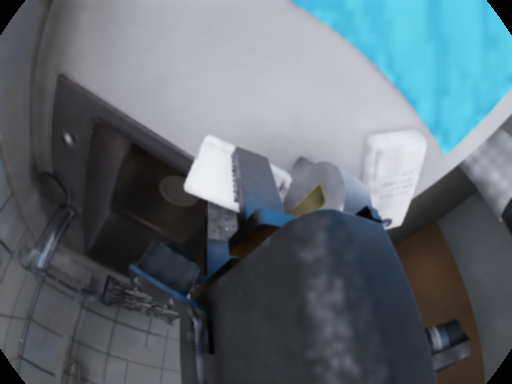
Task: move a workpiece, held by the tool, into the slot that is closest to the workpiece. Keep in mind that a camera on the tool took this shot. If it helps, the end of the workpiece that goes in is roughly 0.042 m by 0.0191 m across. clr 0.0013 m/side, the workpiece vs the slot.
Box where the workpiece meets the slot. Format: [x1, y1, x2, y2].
[180, 90, 390, 300]
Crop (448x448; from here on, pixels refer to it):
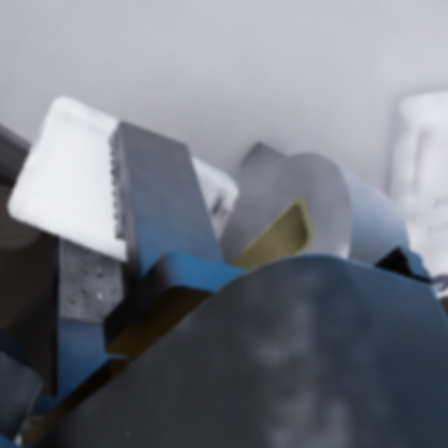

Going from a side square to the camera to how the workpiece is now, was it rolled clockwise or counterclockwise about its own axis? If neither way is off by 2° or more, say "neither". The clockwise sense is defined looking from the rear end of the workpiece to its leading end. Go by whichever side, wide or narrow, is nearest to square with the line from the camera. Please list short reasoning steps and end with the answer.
Across its leading end, its midline runs from [183, 273] to [236, 183]
Square to the camera, that would run from [187, 279] to [230, 180]
So it's rolled about 15° clockwise
So: Clockwise

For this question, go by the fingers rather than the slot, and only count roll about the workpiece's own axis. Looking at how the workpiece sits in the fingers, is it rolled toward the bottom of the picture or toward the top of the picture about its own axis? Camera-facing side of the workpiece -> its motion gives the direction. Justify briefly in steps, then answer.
Across its leading end, its midline runs from [183, 273] to [236, 183]
Square in the fingers, that would run from [181, 259] to [241, 195]
So it's rolled about 25° toward the top of the picture
So: Up

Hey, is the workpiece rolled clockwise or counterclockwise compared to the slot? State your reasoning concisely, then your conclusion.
Across its leading end, its midline runs from [183, 273] to [236, 183]
Matched to the slot, that would run from [181, 259] to [241, 195]
So it's rolled about 26° counterclockwise
So: Counterclockwise
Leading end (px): [209, 229]
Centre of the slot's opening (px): [266, 254]
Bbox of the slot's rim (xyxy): [231, 199, 310, 305]
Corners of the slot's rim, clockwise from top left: [231, 264], [298, 199], [310, 241], [235, 305]
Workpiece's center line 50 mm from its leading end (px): [83, 174]
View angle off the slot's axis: 57°
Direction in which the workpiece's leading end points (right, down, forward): [0.87, 0.38, 0.32]
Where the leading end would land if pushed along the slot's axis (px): [263, 252]
